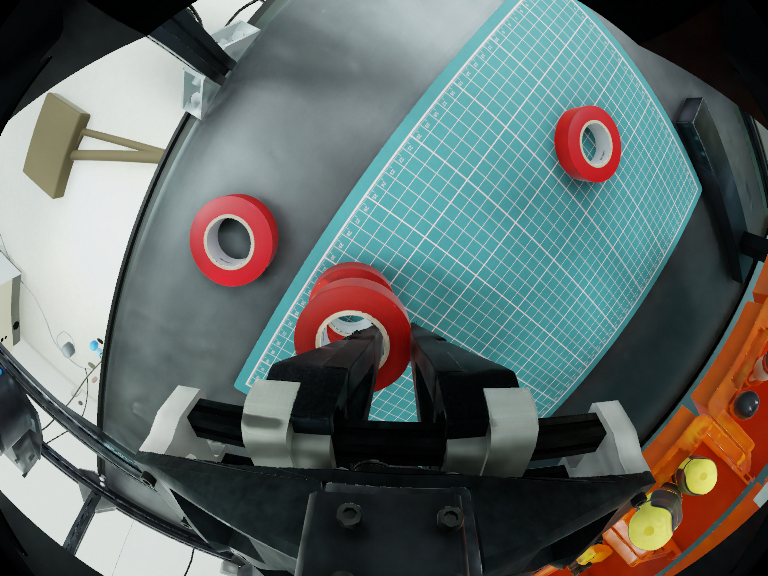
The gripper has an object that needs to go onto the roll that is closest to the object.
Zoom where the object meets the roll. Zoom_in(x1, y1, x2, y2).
zoom_in(260, 210, 450, 400)
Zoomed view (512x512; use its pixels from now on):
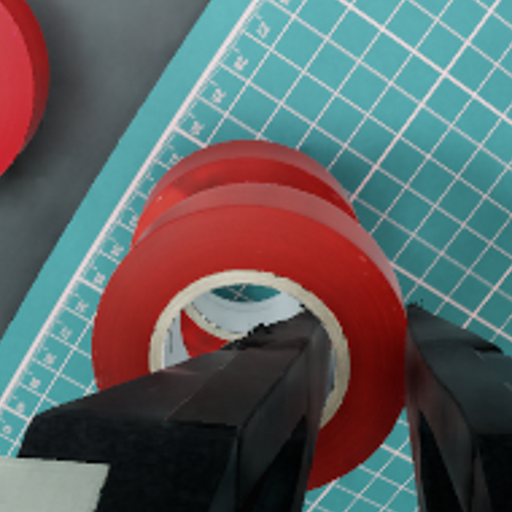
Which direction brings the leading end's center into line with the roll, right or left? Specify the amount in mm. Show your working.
Leading end at (258, 326), roll at (248, 277)
Gap along the axis ≈ 37.7 mm
Pushed straight on, it lands at (254, 253)
Its miss has a component of 6.9 px right
Scale that way ≈ 4.1 px/mm
Offset = 6.9 / 4.1 = 1.7 mm
Answer: Left, 1.7 mm
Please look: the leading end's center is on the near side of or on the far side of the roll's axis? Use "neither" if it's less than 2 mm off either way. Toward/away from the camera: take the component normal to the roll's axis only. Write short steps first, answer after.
Leading end at (258, 326), roll at (248, 277)
Gap along the axis ≈ 37.7 mm
Pushed straight on, it lands at (254, 253)
Its miss has a component of 24.3 px to the near side
Scale that way ≈ 3.75 px/mm
Offset = 24.3 / 3.75 = 6.5 mm
Answer: Near side
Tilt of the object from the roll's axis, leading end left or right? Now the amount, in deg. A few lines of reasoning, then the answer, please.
Leading end at (258, 326)
10 mm back along its center line: (254, 346)
If it were straight, that would be at (259, 350)
The difference has a component of 5.7 px left
At about 5.21 px/mm, that's 5.7 / 5.21 = 1.1 mm
Its rear end leans asin(1.1 / 10) = 6° that way, so its leading end points right
Answer: Right, 6 degrees
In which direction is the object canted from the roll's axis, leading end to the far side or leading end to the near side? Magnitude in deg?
Far side, 6 degrees
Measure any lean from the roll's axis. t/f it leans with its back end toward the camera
true
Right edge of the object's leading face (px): (407, 324)
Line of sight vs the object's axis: 23 degrees
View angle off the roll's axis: 25 degrees
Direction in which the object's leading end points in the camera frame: [0.00, -0.26, 0.97]
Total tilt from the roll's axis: 8 degrees
